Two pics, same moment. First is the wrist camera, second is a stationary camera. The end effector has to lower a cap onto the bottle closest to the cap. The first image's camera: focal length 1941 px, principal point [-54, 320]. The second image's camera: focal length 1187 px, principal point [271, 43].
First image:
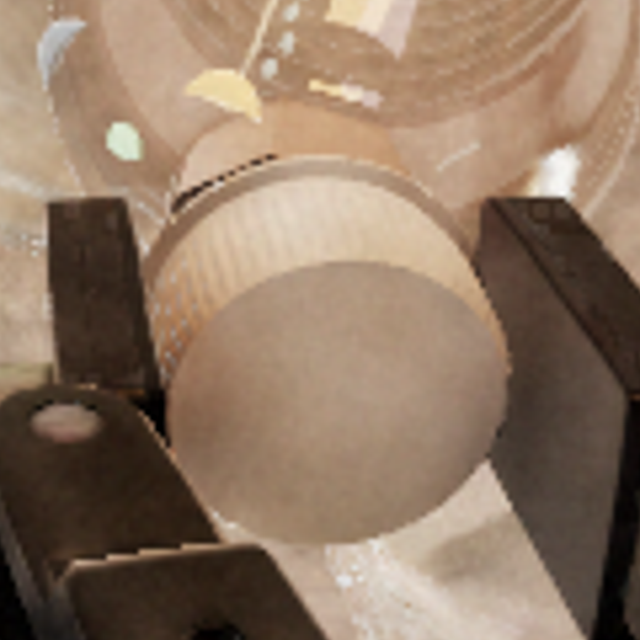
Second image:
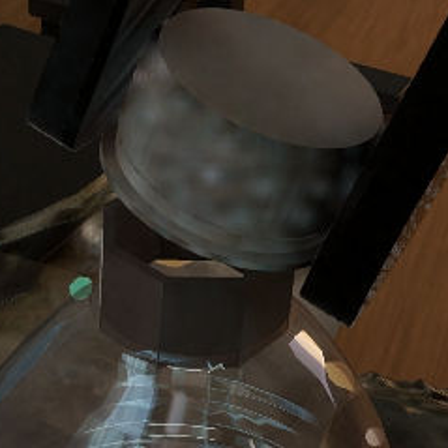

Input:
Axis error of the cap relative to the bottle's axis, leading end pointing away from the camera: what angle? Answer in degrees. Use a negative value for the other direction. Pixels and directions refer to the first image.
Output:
+5
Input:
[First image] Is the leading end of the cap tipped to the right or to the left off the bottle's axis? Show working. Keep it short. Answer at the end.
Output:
Leading end at [303, 316]
10 mm back along its center line: [323, 374]
If it were straight, that would be at [289, 377]
The difference has a component of 32.0 px to the right
At about 12.36 px/mm, that's 32.0 / 12.36 = 2.6 mm
Its rear end leans asin(2.6 / 10) = 15° that way, so its leading end points to the left
Answer: Left
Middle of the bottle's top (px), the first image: [282, 277]
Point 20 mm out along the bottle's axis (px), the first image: [251, 397]
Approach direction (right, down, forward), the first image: [0.27, -0.51, 0.82]
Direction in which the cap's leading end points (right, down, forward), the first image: [0.00, -0.48, 0.88]
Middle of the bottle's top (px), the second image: [198, 227]
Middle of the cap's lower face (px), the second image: [224, 181]
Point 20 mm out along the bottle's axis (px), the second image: [211, 77]
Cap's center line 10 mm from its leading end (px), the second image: [254, 113]
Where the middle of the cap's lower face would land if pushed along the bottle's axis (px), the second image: [219, 232]
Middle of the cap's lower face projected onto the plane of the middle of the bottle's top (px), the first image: [312, 276]
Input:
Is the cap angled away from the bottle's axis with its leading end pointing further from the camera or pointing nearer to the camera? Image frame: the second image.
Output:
Further
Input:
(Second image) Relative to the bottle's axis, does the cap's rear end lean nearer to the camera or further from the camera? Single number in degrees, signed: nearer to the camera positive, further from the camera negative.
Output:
+4
